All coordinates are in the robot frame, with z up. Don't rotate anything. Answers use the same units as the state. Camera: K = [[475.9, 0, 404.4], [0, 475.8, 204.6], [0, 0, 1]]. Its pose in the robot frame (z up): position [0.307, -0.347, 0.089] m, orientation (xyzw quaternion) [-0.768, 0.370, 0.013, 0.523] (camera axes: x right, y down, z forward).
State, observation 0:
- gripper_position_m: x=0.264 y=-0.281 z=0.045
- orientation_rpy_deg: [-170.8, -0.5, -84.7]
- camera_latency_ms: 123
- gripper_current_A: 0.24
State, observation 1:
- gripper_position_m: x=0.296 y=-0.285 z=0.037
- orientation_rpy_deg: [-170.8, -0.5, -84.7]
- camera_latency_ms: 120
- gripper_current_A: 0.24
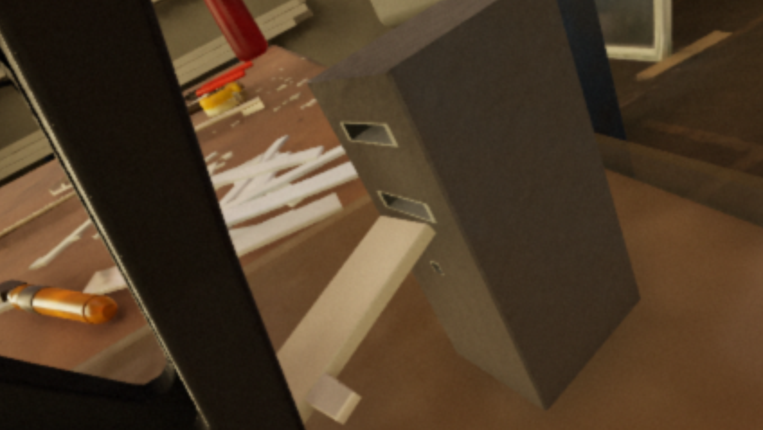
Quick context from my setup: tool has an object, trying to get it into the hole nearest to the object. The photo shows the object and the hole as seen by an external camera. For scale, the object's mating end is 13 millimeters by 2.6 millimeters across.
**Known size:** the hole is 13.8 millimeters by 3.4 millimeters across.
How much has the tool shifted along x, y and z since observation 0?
x=0.032 y=-0.004 z=-0.008

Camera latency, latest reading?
120 ms
